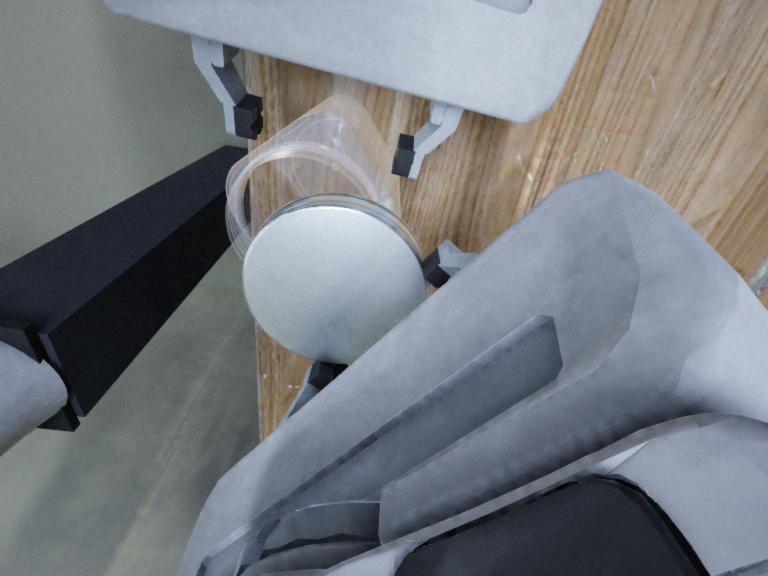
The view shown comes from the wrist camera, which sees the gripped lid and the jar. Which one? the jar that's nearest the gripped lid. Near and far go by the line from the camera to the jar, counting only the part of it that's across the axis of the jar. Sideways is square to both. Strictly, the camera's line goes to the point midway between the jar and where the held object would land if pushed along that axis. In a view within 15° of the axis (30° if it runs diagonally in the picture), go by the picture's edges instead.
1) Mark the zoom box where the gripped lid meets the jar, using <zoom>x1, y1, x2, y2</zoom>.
<zoom>120, 0, 530, 410</zoom>
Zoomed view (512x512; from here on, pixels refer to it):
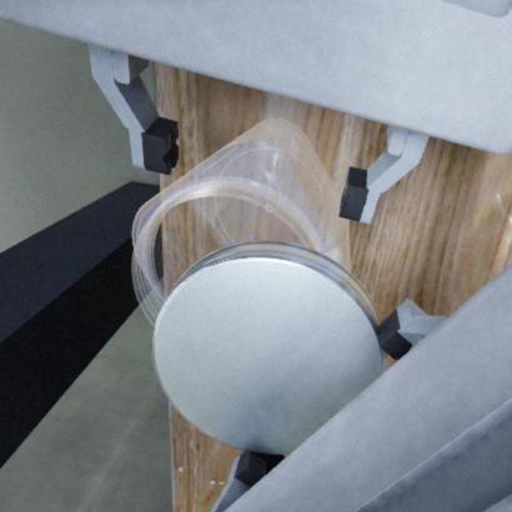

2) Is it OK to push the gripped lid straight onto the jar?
Not yet. Shift the gripped lid 24.4 mm to the left and 5.4 mm toward the viewer. Then push it straight on.

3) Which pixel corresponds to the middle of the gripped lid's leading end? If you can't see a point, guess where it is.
[273, 347]

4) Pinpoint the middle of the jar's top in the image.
[227, 290]

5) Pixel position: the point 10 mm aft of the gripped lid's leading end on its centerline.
[270, 361]

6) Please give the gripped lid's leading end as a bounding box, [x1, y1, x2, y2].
[162, 239, 383, 432]

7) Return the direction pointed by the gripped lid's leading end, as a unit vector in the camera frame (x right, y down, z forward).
[0.02, -0.52, 0.85]

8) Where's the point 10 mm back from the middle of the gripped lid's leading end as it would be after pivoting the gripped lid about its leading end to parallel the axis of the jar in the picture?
[270, 362]

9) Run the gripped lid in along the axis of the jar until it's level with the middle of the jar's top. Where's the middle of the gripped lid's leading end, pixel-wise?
[279, 322]
